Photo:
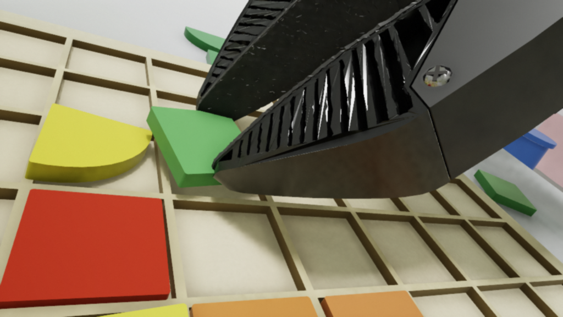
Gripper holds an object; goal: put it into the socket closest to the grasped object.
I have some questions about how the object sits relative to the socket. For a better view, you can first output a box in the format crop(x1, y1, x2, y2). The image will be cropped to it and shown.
crop(60, 40, 270, 250)
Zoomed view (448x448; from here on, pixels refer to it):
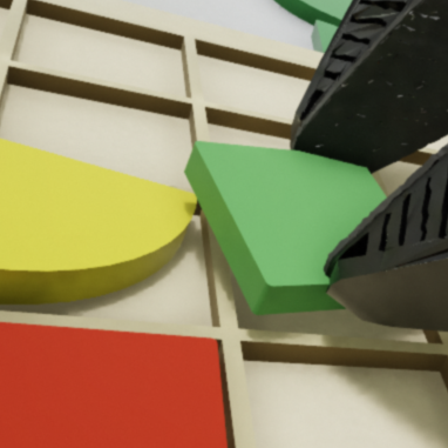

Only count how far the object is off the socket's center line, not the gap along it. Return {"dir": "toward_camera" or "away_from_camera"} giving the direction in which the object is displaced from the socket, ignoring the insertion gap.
{"dir": "toward_camera"}

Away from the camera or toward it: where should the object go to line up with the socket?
Away from it

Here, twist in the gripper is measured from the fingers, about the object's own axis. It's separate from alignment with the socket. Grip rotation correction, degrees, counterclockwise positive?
-15°

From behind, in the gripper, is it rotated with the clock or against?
against

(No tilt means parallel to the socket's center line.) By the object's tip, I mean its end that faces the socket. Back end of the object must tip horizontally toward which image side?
Left

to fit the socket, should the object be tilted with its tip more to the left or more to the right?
right

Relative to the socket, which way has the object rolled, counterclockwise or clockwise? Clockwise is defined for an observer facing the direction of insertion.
Counterclockwise

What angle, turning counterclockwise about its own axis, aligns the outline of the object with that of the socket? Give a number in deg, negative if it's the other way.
-17

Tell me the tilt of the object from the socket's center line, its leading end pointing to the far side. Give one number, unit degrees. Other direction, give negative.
3
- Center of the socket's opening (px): (327, 270)
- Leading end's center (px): (307, 237)
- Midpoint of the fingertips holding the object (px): (319, 229)
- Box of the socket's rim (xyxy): [218, 200, 444, 344]
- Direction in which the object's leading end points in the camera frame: [-0.48, 0.72, 0.50]
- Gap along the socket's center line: 5 mm
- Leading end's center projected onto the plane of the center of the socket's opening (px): (297, 265)
